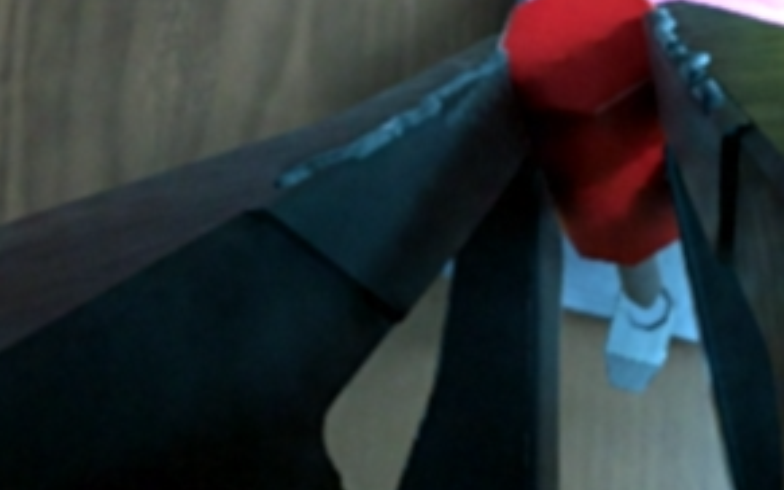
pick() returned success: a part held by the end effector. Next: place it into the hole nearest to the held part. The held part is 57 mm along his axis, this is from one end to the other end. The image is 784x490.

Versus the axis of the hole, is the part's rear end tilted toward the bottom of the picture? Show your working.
Bottom at (646, 302)
50 mm back along its center line: (593, 88)
If it were straight, that would be at (642, 288)
The difference has a component of 206.6 px toward the top of the picture
At about 10.97 px/mm, that's 206.6 / 10.97 = 18.8 mm
Its rear end leans asin(18.8 / 50) = 22° that way, so its bottom points toward the bottom of the picture
Answer: no

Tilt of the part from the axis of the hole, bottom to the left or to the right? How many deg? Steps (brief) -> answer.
Bottom at (646, 302)
50 mm back along its center line: (593, 88)
If it were straight, that would be at (642, 288)
The difference has a component of 50.7 px to the left
At about 11.04 px/mm, that's 50.7 / 11.04 = 4.6 mm
Its rear end leans asin(4.6 / 50) = 5° that way, so its bottom points to the right
Answer: right, 5°
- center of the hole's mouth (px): (646, 304)
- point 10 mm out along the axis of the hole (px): (646, 303)
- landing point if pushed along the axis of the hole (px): (648, 307)
